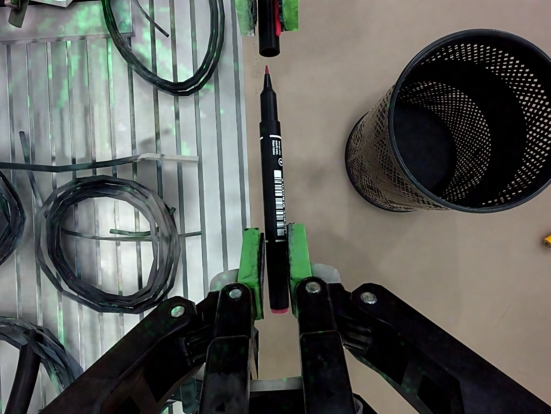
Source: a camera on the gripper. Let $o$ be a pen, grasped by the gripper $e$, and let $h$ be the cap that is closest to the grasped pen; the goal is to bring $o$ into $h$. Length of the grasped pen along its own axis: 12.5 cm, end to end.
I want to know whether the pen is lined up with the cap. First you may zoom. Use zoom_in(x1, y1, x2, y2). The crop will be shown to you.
zoom_in(210, 20, 310, 120)
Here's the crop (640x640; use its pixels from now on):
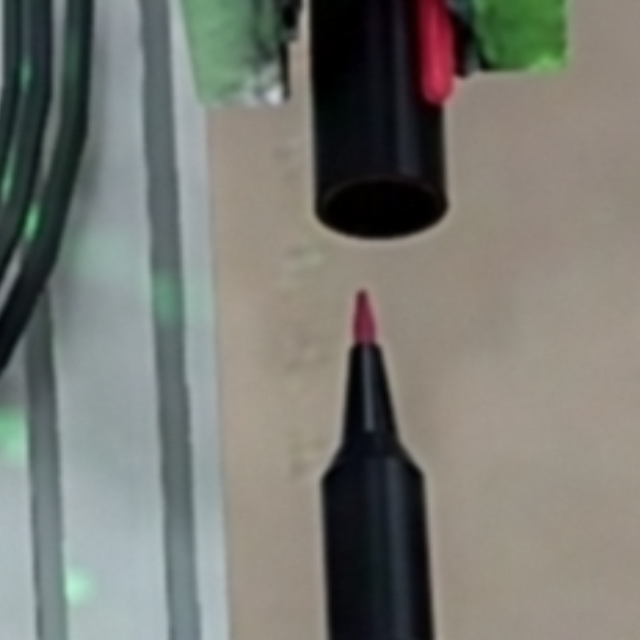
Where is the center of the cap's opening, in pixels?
(381, 208)
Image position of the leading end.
(362, 290)
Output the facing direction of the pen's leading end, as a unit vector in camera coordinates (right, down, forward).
[-0.05, -0.99, 0.09]
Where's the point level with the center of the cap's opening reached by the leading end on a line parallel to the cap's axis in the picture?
(359, 220)
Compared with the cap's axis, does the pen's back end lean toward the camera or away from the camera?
toward
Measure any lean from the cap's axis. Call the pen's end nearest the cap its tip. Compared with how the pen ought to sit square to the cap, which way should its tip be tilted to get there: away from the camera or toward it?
Toward it
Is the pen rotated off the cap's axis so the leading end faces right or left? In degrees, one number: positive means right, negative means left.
-1
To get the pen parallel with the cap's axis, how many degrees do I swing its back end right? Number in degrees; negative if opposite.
-1
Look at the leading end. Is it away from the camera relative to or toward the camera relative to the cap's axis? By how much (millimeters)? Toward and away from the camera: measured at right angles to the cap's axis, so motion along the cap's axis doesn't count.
away, 1.9 mm
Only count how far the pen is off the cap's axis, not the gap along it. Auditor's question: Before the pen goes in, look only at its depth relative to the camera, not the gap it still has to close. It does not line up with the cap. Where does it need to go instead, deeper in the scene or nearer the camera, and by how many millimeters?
Nearer the camera, 1.9 mm
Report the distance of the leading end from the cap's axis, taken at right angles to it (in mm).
2.6 mm
